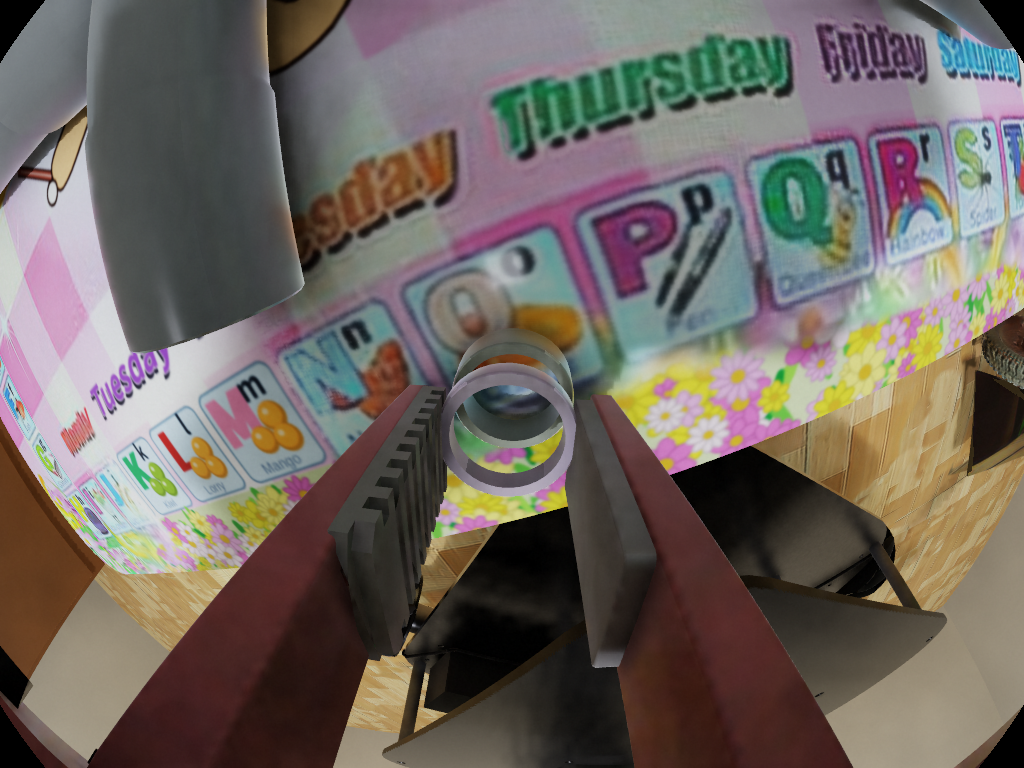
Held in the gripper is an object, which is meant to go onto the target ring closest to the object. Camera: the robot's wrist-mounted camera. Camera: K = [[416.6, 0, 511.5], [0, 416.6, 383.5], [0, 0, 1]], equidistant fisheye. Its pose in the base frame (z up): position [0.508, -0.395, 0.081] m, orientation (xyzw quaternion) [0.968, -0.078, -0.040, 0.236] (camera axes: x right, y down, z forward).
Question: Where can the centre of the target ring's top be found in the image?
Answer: [512, 400]
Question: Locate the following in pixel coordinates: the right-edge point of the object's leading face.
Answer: [575, 432]
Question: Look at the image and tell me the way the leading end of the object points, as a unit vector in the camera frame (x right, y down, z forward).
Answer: [0.03, -0.35, 0.94]
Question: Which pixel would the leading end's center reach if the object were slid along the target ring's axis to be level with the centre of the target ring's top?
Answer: [510, 398]
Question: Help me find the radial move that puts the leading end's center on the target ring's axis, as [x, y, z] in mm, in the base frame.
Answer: [0.3, -0.4, 0.0]
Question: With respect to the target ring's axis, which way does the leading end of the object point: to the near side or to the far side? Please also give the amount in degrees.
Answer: Far side, 7 degrees
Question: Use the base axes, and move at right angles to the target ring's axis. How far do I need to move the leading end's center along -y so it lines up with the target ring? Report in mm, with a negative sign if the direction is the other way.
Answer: 0.4
